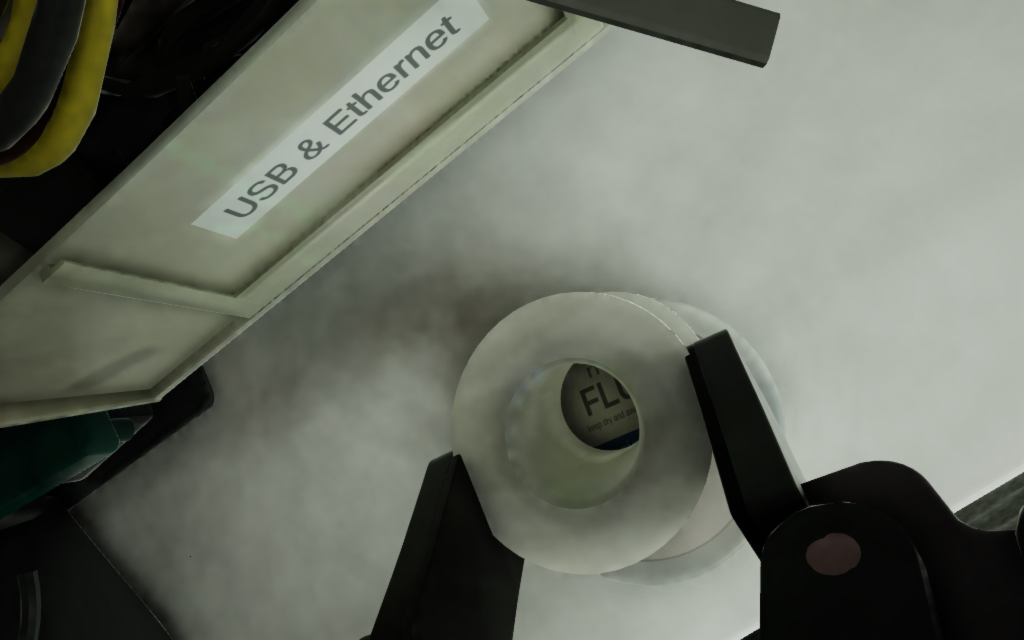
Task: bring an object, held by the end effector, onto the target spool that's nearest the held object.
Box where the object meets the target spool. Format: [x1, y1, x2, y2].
[270, 20, 890, 640]
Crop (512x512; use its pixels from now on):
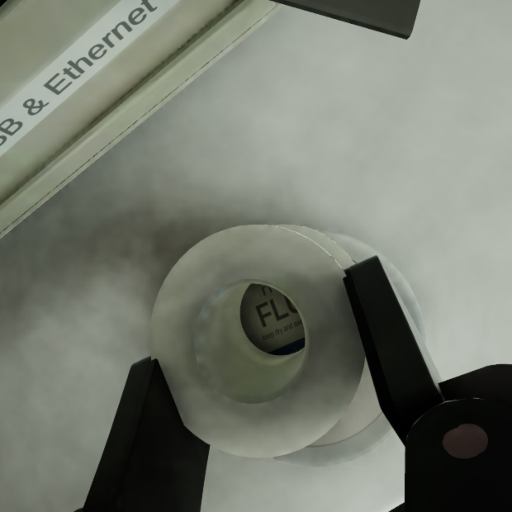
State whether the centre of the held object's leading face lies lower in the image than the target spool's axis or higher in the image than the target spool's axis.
higher
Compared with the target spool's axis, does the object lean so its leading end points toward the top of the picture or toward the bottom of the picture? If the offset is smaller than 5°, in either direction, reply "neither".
up
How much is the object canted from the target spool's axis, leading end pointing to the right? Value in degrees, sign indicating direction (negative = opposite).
1.2
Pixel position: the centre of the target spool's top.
[304, 345]
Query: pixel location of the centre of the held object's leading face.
[279, 312]
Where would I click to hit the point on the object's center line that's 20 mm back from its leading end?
[260, 325]
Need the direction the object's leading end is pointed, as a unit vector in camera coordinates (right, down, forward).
[0.35, -0.02, 0.94]
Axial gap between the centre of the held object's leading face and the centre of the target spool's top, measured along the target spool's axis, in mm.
Hard to tell when looking along the axis: about 0 to 12 mm. A side view would settle it.
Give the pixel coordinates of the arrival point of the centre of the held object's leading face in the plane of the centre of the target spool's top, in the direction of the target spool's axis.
[282, 312]
